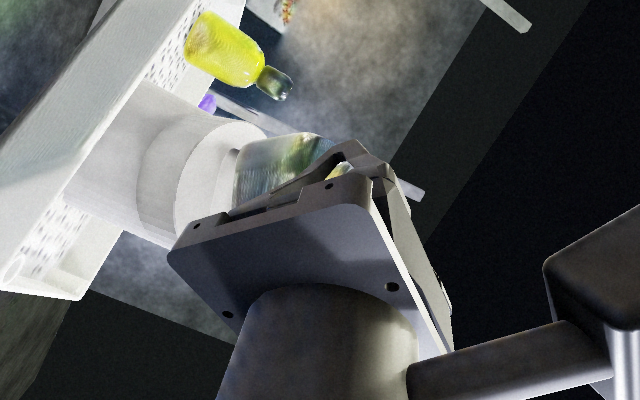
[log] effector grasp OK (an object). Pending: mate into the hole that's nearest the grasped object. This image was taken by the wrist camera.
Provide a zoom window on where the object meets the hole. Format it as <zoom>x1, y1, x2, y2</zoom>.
<zoom>180, 60, 380, 260</zoom>
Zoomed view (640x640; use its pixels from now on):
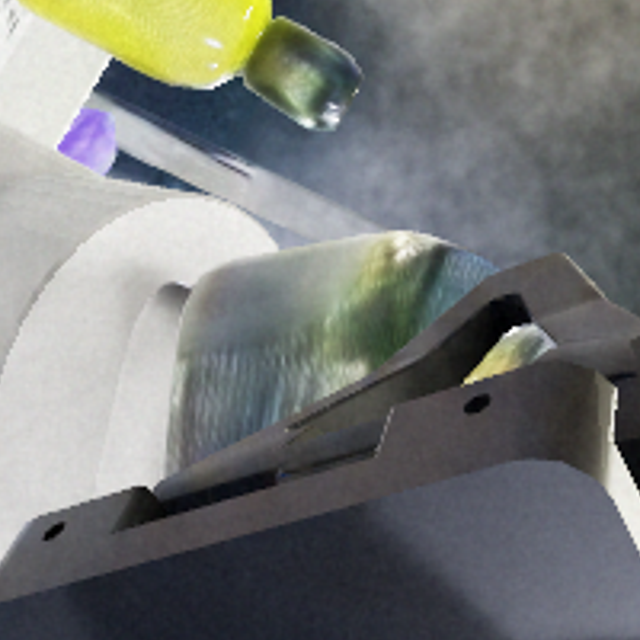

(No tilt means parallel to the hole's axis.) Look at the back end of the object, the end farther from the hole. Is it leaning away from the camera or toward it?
Toward it

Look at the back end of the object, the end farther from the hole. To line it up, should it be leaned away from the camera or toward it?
Away
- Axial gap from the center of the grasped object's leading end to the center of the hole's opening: 16.1 mm
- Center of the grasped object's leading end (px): (240, 414)
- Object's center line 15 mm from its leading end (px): (280, 414)

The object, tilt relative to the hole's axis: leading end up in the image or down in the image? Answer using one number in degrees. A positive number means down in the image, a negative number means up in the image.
+8

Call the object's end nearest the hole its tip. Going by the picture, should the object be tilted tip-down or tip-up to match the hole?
tip-up
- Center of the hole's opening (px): (173, 430)
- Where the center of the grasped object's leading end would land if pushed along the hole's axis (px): (182, 398)
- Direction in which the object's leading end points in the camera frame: [-0.68, -0.02, 0.73]
